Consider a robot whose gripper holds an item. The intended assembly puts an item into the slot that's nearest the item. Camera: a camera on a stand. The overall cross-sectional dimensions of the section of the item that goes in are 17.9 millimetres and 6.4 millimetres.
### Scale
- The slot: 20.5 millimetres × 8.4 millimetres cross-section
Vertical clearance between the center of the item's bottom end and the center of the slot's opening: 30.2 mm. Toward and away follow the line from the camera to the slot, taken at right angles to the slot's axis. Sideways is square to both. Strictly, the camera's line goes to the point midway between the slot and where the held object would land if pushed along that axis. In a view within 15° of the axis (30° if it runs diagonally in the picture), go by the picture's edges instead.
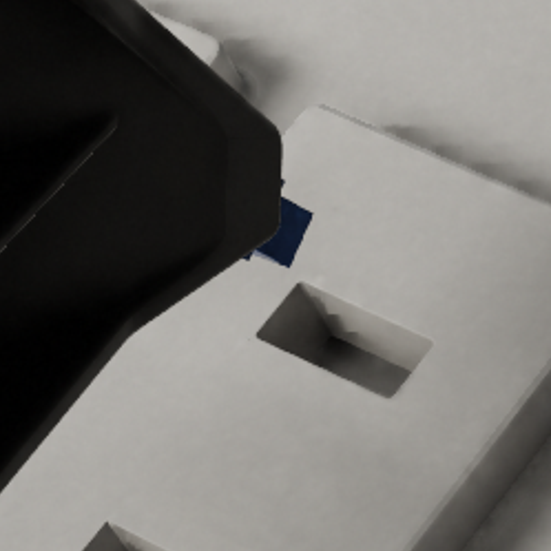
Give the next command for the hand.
Swing the item's top 19° right and 10° away from the camera, pivoting on its lower end. Turn it 3° clockwise, as seen from its top. Move the item 3 mm right and 4 mm away from the camera. Then slide it straight in.

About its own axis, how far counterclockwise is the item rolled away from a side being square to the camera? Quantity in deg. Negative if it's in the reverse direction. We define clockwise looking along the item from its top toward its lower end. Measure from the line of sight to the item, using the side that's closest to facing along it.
6

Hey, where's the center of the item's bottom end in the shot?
(239, 218)

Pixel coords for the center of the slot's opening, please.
(343, 338)

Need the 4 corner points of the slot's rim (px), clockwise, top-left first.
(298, 279), (435, 341), (390, 399), (253, 336)

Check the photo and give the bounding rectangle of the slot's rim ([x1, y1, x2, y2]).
[253, 279, 435, 399]

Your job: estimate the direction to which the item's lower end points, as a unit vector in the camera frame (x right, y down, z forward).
[0.56, 0.24, 0.79]

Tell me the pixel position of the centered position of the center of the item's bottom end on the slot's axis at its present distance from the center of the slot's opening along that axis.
(250, 176)

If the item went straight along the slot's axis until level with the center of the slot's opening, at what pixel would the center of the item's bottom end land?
(333, 379)
